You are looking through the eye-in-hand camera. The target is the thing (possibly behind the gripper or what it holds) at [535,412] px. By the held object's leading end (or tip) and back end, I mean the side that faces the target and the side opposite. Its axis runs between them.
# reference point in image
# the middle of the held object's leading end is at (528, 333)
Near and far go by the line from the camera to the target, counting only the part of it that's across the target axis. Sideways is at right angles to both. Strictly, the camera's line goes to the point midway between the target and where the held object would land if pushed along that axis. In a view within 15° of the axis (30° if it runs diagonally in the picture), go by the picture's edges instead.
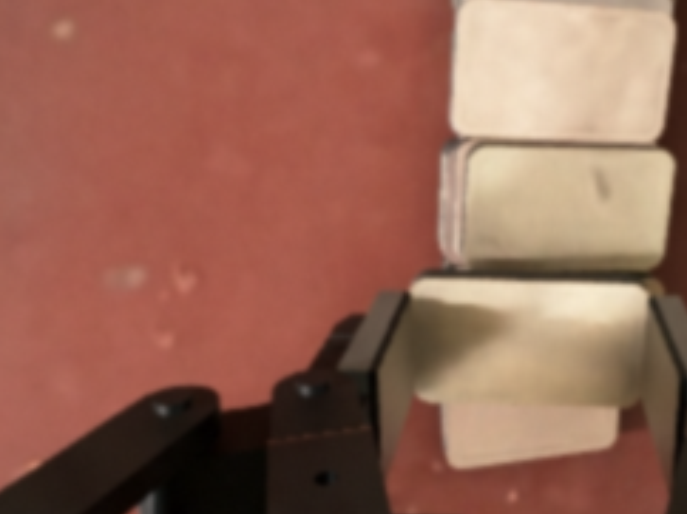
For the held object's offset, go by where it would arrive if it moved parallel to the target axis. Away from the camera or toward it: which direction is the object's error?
Toward the camera.
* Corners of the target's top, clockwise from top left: (446, 372), (622, 353), (617, 448), (447, 472)
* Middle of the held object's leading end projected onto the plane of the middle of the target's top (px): (492, 273)
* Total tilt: 16°
